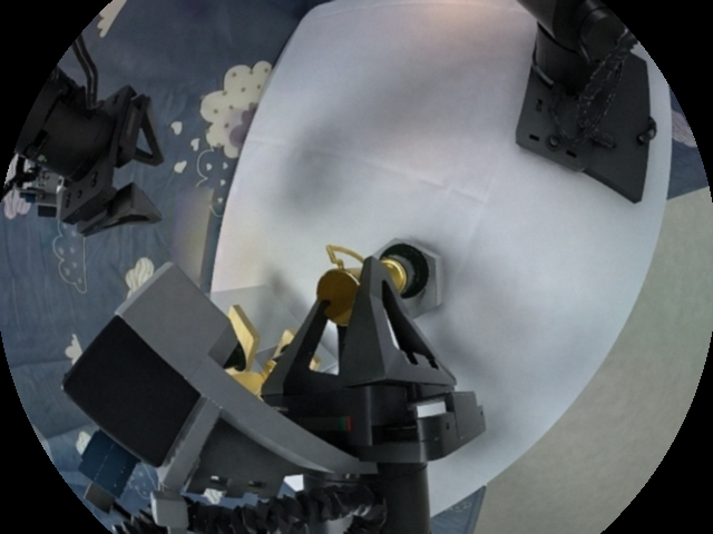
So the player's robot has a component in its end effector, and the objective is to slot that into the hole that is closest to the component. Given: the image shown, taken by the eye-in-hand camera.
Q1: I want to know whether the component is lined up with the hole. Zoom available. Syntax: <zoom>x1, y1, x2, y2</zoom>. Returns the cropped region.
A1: <zoom>320, 180, 490, 350</zoom>
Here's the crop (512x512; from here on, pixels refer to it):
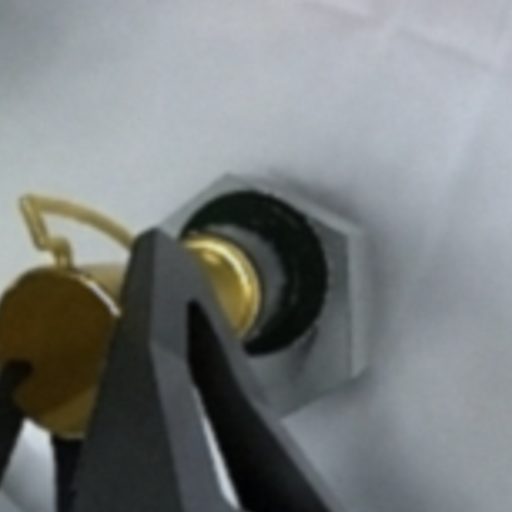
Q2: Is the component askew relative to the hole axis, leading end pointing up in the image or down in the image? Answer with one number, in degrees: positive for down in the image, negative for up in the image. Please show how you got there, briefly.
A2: Leading end at (248, 274)
50 mm back along its center line: (171, 307)
If it were straight, that would be at (168, 291)
The difference has a component of 15.9 px down in the image
At about 4.4 px/mm, that's 15.9 / 4.4 = 3.6 mm
Its rear end leans asin(3.6 / 50) = 4° that way, so its leading end points up in the image
Final answer: -4
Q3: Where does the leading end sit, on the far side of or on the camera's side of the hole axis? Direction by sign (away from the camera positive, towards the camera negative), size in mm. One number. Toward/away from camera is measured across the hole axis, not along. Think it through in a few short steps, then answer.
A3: Leading end at (248, 274), hole at (234, 310)
Gap along the axis ≈ 6.9 mm
Pushed straight in, it lands at (256, 272)
Its miss has a component of 31.7 px towards the camera
Scale that way ≈ 3.1 px/mm
Offset = 31.7 / 3.1 = 10.2 mm
Final answer: -10.2
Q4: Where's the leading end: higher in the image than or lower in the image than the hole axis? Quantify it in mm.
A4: higher, 9.0 mm
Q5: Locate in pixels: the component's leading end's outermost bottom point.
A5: (271, 354)
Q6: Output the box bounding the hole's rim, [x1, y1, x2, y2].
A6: [157, 221, 318, 396]
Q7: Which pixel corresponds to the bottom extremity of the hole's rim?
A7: (256, 395)
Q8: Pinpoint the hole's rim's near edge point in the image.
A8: (315, 288)
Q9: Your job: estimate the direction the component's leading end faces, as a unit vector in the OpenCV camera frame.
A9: [0.51, -0.13, 0.85]
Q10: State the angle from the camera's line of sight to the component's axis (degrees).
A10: 22 degrees
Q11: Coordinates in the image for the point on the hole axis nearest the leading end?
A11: (225, 312)
